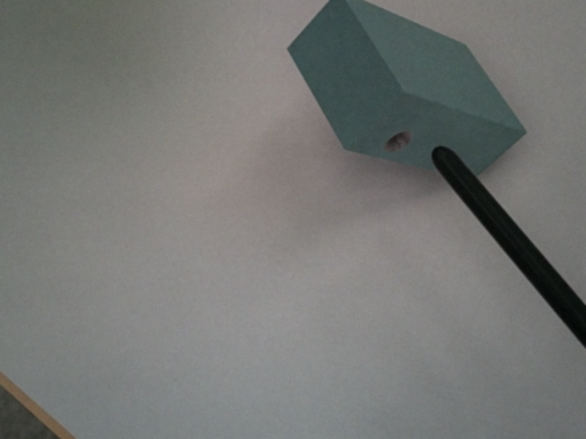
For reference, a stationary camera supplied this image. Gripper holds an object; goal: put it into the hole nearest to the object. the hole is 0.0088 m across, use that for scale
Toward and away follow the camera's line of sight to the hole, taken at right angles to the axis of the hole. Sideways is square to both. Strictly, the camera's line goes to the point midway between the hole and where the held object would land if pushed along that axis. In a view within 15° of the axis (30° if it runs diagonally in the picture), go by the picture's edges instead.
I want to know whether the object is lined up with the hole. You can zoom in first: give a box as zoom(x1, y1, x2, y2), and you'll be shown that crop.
zoom(340, 50, 550, 260)
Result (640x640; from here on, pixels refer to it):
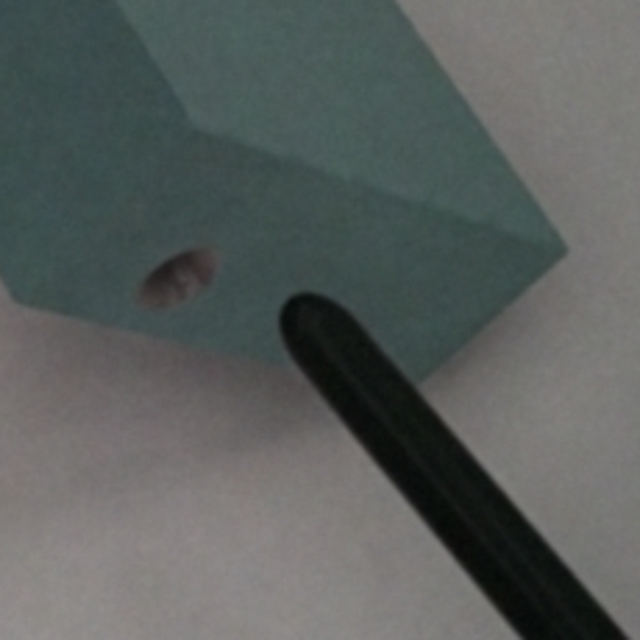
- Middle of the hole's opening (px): (178, 279)
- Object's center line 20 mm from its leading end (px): (410, 444)
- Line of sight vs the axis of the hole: 61.2 degrees
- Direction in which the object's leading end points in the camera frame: [-0.49, -0.71, 0.51]
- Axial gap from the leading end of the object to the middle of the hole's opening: 11.3 mm
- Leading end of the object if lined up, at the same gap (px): (230, 365)
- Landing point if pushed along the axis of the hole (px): (235, 214)

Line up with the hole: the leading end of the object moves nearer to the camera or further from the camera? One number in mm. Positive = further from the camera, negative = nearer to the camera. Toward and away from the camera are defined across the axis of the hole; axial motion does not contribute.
+5.1

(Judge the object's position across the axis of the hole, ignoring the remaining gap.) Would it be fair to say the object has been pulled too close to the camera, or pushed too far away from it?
pulled

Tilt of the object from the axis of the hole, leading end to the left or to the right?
Left

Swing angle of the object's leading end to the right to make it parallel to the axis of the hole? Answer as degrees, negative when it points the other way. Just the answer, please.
+6.6

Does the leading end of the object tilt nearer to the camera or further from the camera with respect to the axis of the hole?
Further

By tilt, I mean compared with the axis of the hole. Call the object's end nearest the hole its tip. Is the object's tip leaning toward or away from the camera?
It's leaning away from the camera.
